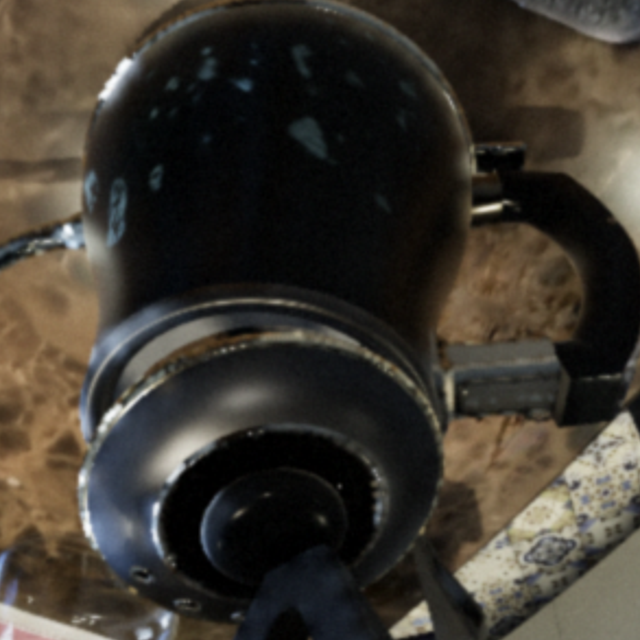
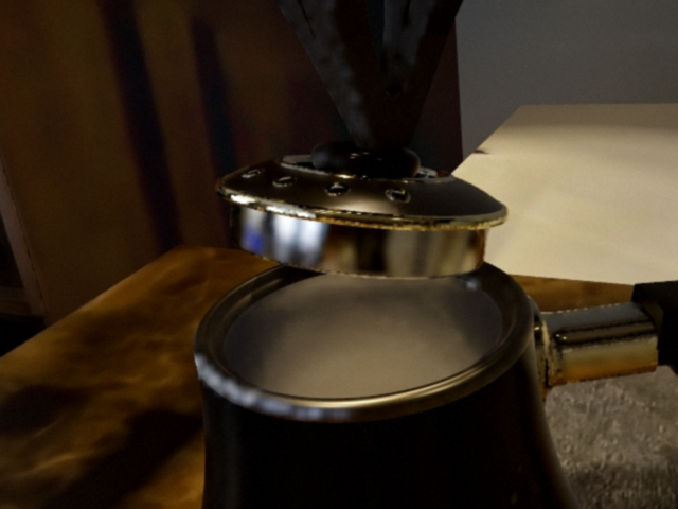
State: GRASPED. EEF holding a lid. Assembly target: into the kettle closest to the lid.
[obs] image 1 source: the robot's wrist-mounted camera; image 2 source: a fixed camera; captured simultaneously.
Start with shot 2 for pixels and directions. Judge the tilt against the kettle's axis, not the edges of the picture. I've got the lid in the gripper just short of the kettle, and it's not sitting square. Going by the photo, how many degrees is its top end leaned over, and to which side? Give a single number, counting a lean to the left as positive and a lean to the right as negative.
-12°
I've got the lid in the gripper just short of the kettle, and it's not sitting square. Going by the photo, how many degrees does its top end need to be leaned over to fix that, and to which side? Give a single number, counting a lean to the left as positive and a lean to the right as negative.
12°
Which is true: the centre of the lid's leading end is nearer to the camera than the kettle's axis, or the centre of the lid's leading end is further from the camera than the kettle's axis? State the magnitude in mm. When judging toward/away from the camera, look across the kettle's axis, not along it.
9.5 mm further
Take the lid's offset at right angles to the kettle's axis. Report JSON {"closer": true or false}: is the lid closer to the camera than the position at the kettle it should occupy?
{"closer": false}
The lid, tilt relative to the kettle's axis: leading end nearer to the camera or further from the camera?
nearer
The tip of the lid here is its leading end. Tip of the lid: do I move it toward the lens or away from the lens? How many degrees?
Away from the lens, 10°
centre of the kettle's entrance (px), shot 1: x=257, y=443
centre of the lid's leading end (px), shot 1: x=257, y=460
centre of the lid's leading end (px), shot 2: x=356, y=246
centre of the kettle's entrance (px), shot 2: x=359, y=308
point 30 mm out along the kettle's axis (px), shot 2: x=347, y=205
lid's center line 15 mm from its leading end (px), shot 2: x=362, y=193
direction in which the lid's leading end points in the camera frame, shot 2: [-0.09, 0.97, 0.21]
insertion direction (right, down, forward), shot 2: [0.12, 0.92, 0.39]
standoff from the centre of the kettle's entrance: 14.4 mm
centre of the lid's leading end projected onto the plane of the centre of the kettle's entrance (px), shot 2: x=362, y=293
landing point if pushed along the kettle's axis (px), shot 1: x=260, y=416
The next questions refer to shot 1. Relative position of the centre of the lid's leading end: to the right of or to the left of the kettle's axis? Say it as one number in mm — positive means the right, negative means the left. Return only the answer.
0.1
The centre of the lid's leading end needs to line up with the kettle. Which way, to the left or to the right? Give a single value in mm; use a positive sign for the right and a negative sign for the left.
-0.1
